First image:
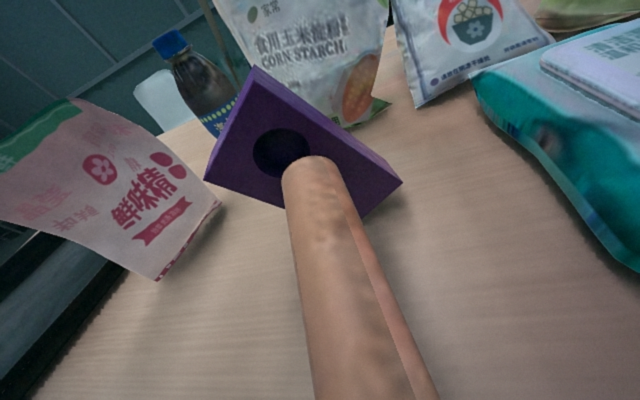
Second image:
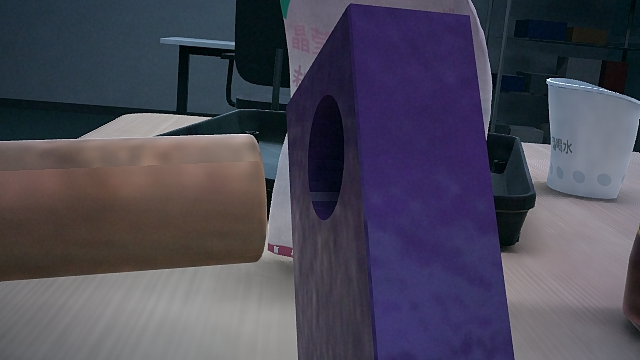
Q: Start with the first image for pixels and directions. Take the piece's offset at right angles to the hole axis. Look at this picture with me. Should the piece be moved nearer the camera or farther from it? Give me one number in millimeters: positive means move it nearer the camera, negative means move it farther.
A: +5.0 mm
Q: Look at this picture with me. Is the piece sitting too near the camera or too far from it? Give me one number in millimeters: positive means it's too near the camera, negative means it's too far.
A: -5.0 mm
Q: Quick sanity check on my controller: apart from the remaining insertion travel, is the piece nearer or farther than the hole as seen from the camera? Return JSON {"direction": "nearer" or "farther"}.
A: {"direction": "farther"}
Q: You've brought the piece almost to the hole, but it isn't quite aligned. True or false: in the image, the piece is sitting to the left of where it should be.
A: False
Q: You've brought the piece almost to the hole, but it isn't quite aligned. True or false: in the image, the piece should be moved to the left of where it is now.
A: True
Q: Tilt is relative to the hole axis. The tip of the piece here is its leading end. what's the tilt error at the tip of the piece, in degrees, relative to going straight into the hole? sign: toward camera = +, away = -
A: +4°
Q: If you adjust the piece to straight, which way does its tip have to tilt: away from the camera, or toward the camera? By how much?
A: Away from the camera, 4 degrees
